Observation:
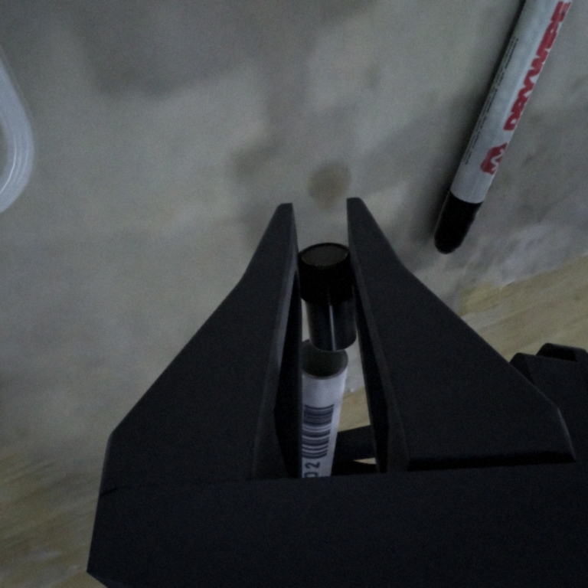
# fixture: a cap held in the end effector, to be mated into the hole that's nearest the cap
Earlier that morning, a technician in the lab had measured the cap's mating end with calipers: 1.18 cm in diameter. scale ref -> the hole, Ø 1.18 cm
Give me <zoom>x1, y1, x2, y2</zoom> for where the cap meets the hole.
<zoom>250, 270, 430, 450</zoom>
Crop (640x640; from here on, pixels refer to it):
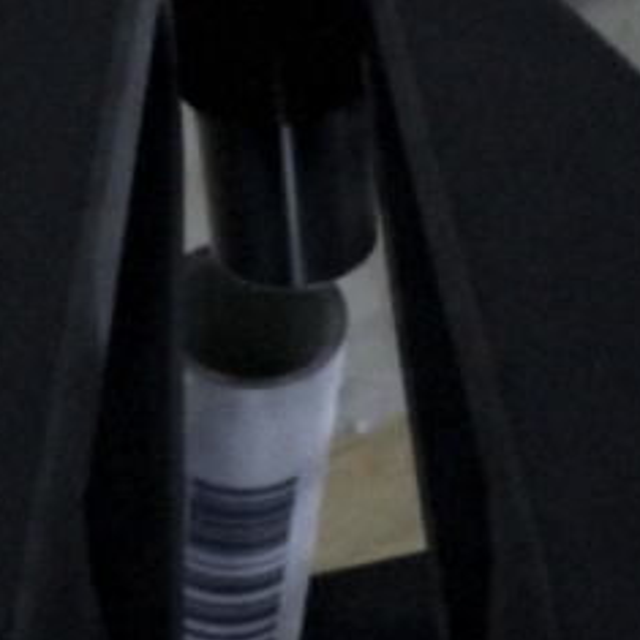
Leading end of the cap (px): (295, 243)
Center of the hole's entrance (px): (249, 311)
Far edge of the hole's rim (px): (257, 248)
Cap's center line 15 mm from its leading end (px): (275, 60)
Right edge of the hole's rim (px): (335, 321)
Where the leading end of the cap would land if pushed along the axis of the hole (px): (288, 291)
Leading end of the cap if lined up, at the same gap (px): (254, 263)

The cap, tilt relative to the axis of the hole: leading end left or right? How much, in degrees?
Right, 11°

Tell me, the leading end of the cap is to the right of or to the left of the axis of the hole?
Right

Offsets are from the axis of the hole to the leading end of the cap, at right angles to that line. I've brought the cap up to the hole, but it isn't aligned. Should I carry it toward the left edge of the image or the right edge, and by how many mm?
The left edge, 2.6 mm

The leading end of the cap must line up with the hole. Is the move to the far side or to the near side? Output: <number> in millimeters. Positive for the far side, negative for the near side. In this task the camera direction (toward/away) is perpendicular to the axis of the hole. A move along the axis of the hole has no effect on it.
-2.3

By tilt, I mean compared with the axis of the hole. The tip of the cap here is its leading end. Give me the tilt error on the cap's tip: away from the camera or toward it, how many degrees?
Toward the camera, 11°
